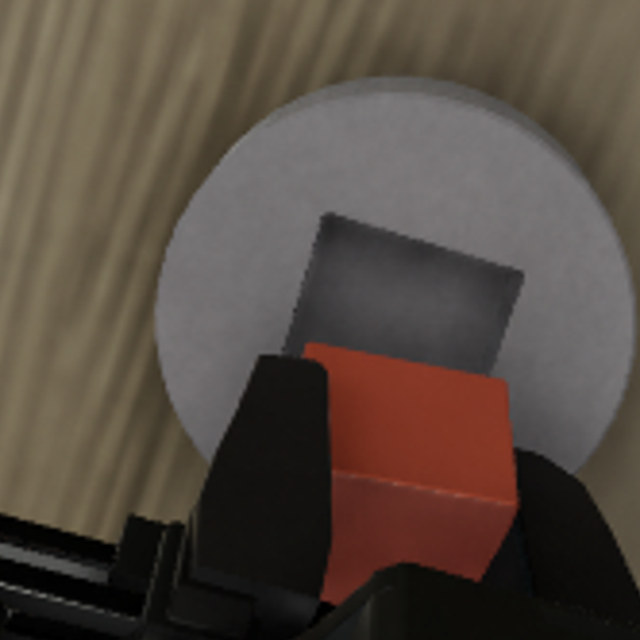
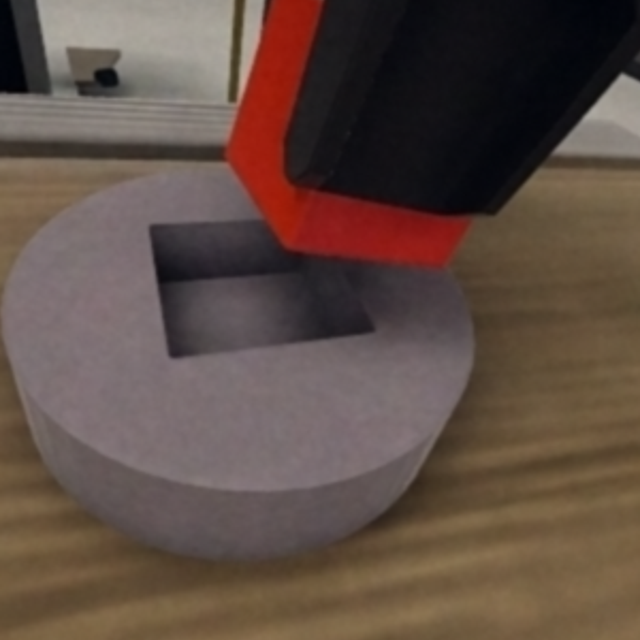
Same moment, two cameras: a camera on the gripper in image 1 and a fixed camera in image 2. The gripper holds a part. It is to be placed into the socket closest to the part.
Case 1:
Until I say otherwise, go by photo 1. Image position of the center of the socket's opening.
[395, 336]

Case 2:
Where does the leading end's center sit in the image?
[386, 437]

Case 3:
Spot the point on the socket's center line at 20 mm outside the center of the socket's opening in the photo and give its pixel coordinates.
[391, 382]

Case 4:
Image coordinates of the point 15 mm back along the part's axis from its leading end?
[384, 503]

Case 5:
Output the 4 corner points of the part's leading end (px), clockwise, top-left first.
[306, 338], [508, 378], [459, 527], [271, 492]

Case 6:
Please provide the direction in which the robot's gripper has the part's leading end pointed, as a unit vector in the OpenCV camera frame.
[0.02, -0.56, 0.83]

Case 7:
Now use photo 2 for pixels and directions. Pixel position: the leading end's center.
[329, 211]

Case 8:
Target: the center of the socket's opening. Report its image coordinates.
[254, 274]

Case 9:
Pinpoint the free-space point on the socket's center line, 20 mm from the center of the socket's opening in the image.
[268, 163]

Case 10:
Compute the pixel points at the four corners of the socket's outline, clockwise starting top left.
[148, 224], [312, 217], [377, 332], [169, 359]

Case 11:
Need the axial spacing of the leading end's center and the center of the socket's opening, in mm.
10

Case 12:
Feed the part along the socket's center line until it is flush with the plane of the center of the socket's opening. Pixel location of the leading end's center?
[318, 259]

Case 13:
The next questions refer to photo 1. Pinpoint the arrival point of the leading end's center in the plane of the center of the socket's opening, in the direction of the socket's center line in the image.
[388, 412]

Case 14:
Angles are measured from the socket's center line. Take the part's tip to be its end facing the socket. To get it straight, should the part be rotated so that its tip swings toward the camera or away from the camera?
Away from the camera

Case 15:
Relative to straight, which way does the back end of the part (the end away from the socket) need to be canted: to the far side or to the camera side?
Camera side

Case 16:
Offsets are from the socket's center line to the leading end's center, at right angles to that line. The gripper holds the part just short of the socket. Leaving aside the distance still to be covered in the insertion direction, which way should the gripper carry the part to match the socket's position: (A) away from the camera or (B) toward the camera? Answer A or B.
B

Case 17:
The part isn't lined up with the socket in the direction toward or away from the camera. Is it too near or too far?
Too far

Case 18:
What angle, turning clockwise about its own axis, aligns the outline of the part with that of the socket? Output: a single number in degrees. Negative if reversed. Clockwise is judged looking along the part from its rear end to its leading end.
+4

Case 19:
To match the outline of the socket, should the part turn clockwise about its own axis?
yes

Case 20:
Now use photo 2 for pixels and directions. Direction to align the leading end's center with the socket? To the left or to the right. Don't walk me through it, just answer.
left

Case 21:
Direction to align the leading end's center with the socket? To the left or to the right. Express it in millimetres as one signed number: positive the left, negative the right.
+10
